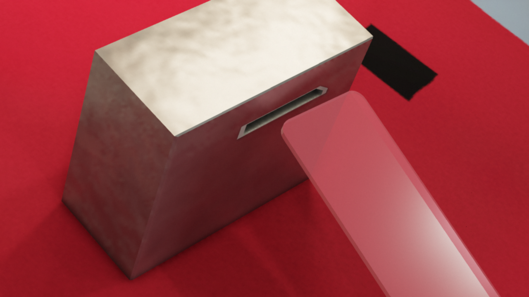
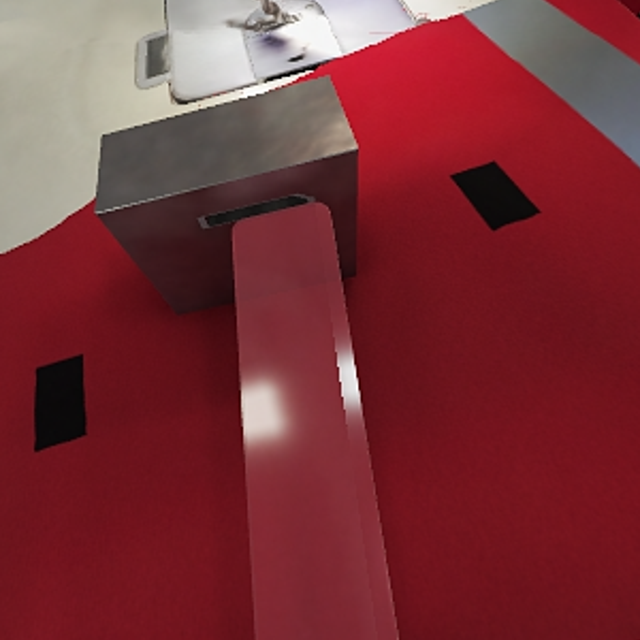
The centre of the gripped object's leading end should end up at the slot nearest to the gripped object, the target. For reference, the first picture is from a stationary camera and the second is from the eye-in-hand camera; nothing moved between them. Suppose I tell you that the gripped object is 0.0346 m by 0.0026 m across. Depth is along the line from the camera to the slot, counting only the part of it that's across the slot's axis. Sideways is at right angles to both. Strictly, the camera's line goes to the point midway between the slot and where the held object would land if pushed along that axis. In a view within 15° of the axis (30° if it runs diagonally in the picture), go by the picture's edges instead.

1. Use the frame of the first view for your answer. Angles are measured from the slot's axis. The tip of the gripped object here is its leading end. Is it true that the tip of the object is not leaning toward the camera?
No
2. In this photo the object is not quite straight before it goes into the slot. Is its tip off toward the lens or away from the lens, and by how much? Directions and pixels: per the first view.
Toward the lens, 4°
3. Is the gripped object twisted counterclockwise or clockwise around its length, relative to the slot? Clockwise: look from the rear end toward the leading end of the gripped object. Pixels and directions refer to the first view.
Counterclockwise
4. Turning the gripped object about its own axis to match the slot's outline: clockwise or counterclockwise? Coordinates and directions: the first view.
Clockwise
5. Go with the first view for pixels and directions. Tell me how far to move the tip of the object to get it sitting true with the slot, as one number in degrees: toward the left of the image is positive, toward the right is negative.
11°
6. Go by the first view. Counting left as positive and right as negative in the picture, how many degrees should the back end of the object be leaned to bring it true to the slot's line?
-11°
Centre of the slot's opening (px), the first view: (285, 109)
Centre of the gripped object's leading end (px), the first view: (318, 106)
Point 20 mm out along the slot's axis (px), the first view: (324, 148)
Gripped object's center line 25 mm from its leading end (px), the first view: (358, 166)
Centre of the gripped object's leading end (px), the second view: (278, 212)
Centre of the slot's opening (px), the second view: (256, 210)
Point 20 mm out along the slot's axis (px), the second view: (264, 254)
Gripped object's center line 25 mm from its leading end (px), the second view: (286, 279)
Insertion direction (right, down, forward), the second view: [-0.14, -0.83, 0.54]
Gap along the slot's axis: 7.2 mm
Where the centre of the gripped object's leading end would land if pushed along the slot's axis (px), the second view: (275, 197)
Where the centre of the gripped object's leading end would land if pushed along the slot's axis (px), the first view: (304, 92)
